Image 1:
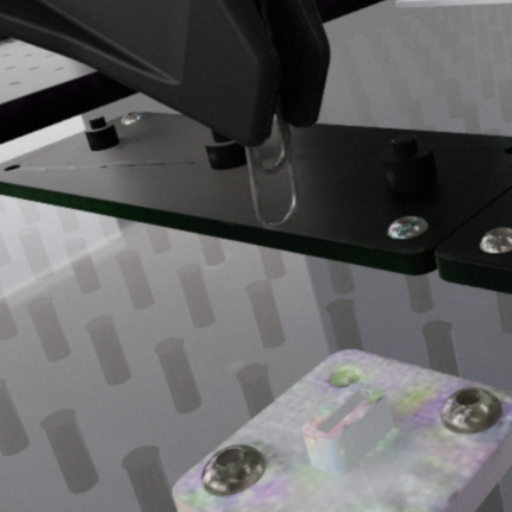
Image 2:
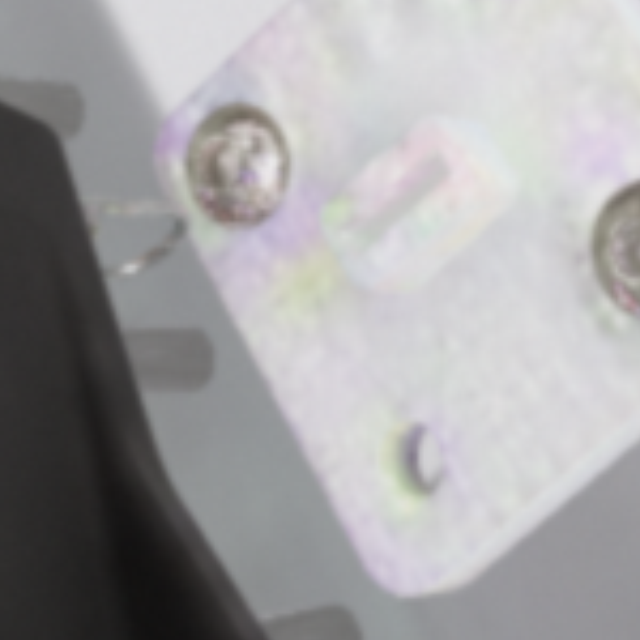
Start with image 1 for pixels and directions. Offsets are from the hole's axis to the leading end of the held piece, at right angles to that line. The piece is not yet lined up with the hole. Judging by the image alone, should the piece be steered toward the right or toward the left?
Toward the right
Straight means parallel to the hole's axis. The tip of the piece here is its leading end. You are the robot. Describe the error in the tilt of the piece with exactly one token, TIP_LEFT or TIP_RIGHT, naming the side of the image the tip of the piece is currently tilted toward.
TIP_LEFT
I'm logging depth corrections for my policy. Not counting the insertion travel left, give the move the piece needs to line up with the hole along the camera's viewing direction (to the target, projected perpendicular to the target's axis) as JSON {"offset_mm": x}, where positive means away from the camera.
{"offset_mm": -3}
